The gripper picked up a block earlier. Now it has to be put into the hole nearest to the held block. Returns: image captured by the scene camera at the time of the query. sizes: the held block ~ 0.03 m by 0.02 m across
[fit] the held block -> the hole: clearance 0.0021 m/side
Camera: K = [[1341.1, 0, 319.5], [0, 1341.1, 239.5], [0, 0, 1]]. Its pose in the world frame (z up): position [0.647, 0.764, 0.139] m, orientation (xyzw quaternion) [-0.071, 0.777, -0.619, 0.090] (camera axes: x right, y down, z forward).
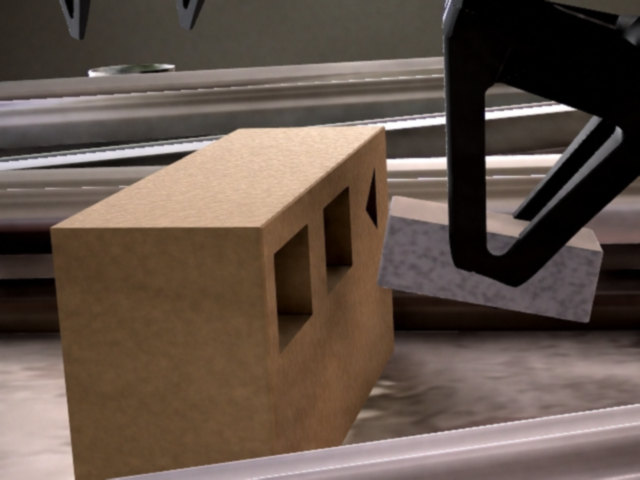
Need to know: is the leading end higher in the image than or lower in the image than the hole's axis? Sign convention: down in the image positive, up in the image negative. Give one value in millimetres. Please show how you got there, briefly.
Leading end at [384, 239], hole at [338, 238]
Gap along the axis ≈ 13.2 mm
Pushed straight in, it lands at [338, 239]
Its miss has a component of 0.7 px down in the image
Scale that way ≈ 3.55 px/mm
Offset = 0.7 / 3.55 = 0.2 mm
Final answer: +0.2
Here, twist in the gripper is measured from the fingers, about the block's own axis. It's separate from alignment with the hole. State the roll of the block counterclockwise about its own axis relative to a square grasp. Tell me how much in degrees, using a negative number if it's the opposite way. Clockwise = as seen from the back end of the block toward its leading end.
-1
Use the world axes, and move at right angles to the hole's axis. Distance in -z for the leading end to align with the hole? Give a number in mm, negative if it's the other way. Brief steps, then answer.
Move down in the image ≈ -0.2 mm, along [0.00, 0.22, -0.97]
Move away from the camera ≈ 0.0 mm, along [0.00, -0.97, -0.22]
z: -0.2 × -0.97 + 0.0 × -0.22 = 0.2 mm
Final answer: -0.2
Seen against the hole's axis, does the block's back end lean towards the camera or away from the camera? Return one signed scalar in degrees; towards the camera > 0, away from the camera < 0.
-10
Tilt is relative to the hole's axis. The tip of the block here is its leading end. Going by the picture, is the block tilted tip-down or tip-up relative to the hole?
tip-up
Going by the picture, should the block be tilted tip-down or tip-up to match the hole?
tip-down
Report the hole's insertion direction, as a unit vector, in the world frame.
[1.00, 0.00, 0.00]
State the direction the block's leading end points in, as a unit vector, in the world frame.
[0.97, 0.13, 0.20]
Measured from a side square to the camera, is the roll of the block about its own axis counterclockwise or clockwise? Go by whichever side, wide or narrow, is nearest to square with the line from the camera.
counterclockwise
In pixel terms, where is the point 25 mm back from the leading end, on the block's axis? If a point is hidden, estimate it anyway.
[473, 254]
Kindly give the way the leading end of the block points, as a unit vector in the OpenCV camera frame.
[-0.98, -0.17, 0.06]
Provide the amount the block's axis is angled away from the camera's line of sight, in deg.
89
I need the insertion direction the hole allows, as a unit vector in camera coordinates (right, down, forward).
[-0.97, 0.00, 0.23]
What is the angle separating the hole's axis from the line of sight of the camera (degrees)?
78
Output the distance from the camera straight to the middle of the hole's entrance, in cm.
37.8 cm
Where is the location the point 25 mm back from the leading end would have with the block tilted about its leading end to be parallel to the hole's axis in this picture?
[474, 239]
